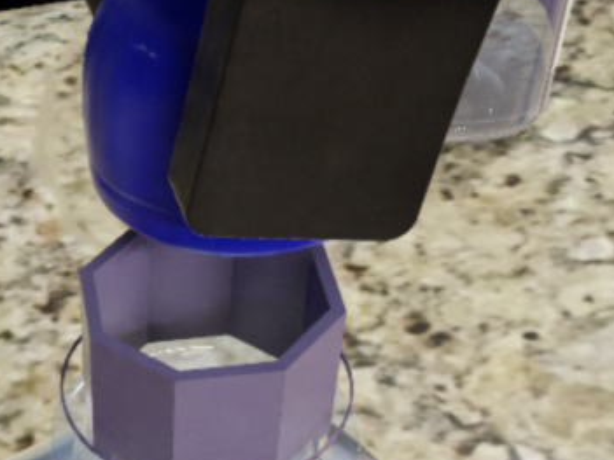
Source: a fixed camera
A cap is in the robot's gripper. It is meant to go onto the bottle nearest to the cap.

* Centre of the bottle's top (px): x=208, y=290
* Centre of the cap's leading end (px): x=243, y=171
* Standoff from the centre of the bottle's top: 5 mm
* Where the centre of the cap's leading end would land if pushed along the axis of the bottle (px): x=241, y=207
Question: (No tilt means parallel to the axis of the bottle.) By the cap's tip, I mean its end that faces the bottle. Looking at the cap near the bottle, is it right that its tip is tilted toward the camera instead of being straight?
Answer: Yes
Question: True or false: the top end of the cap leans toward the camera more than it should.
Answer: False
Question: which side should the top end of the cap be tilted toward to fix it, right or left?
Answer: right
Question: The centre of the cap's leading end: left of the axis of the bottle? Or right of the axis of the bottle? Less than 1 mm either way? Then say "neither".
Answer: Right
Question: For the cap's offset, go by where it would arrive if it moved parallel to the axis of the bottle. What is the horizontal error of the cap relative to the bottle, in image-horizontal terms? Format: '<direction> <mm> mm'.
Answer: right 3 mm
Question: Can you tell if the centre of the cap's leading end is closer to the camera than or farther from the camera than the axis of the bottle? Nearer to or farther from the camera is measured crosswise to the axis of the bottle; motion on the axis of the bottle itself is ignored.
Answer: Farther
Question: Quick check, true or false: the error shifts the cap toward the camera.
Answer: False
